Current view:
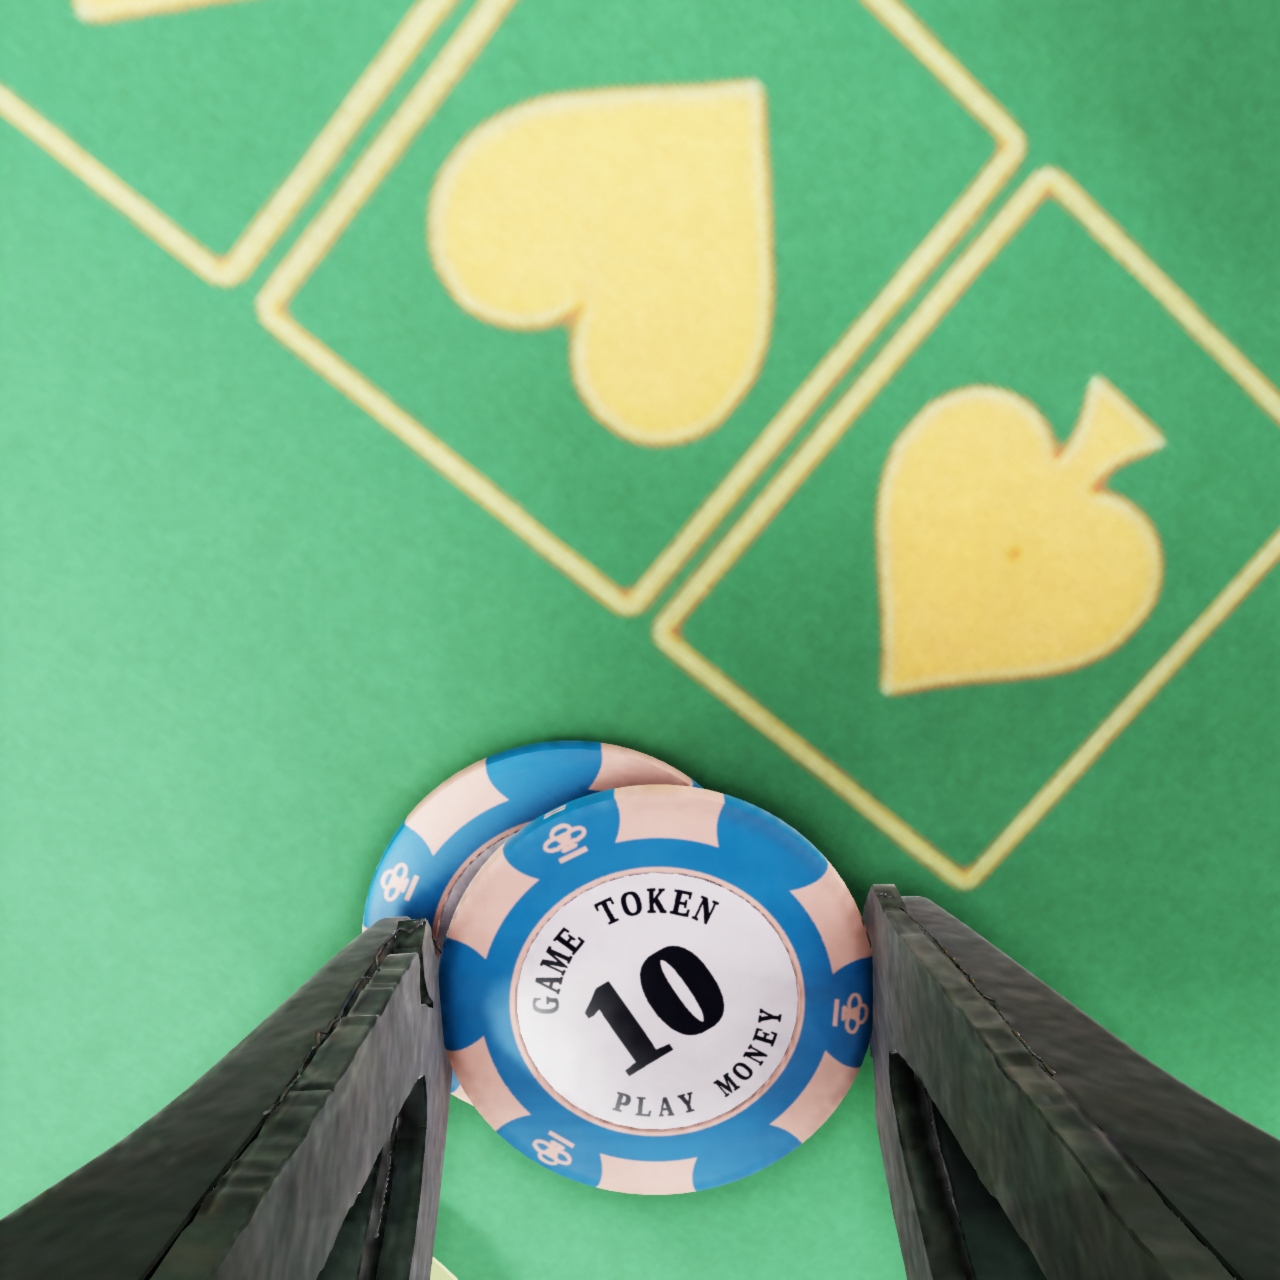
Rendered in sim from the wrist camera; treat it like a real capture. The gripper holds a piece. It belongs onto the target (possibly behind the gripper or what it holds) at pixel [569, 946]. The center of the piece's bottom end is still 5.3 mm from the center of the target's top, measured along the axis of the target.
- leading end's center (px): (656, 985)
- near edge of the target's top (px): (549, 750)
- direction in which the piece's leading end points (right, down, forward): [-0.01, -0.19, 0.98]
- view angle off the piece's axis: 30°
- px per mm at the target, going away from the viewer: 9.5
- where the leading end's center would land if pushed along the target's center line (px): (651, 957)
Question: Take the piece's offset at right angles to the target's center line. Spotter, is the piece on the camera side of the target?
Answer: No
